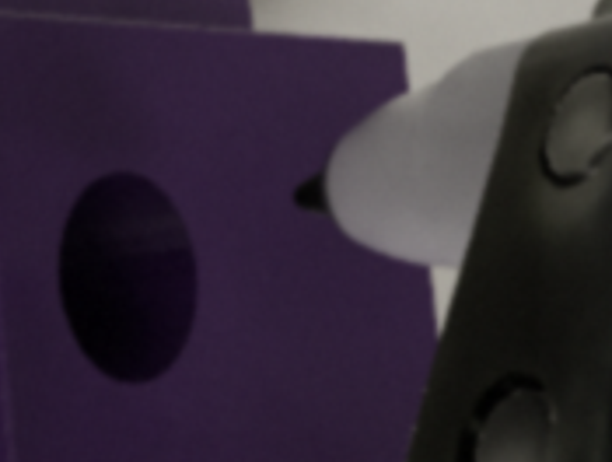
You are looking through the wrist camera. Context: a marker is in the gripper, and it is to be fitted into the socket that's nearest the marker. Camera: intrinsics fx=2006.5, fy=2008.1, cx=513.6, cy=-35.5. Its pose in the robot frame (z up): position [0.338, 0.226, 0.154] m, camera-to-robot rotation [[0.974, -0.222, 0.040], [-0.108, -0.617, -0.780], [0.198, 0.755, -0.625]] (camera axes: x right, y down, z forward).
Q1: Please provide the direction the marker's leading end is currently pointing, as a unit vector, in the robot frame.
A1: [-0.57, -0.66, -0.49]

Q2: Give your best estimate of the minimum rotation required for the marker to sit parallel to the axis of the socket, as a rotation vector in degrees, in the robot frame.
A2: [1, 14, -21]

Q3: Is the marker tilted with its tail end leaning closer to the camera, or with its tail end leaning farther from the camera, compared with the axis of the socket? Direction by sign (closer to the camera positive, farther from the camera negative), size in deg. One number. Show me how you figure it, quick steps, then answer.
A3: If it were straight, the marker would be seen about 55° from end-on
It's seen about 30° from end-on
Its tail end leans 55 - 30 = 25° closer to the camera, so its leading end points farther from the camera
Answer: 25

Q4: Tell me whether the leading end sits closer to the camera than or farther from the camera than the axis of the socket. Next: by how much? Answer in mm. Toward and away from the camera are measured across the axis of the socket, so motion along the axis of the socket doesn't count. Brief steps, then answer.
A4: Leading end at (310, 194), socket at (131, 276)
Gap along the axis ≈ 13.2 mm
Pushed straight in, it lands at (177, 215)
Its miss has a component of 54.1 px farther from the camera
Scale that way ≈ 8.09 px/mm
Offset = 54.1 / 8.09 = 6.7 mm
Answer: farther, 6.7 mm

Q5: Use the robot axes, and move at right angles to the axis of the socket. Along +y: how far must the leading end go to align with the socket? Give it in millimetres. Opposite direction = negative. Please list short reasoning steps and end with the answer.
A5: Move down in the image ≈ 4.2 mm, along [-0.08, -0.54, 0.84]
Move farther from the camera ≈ -6.7 mm, along [0.50, -0.75, -0.43]
y: 4.2 × -0.54 + -6.7 × -0.75 = 2.8 mm
Answer: 2.8

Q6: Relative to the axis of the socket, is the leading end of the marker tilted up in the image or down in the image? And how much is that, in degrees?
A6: up, 1°
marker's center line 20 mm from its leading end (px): (453, 174)
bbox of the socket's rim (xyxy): [59, 171, 197, 382]
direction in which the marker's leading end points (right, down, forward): [-0.58, 0.16, 0.80]
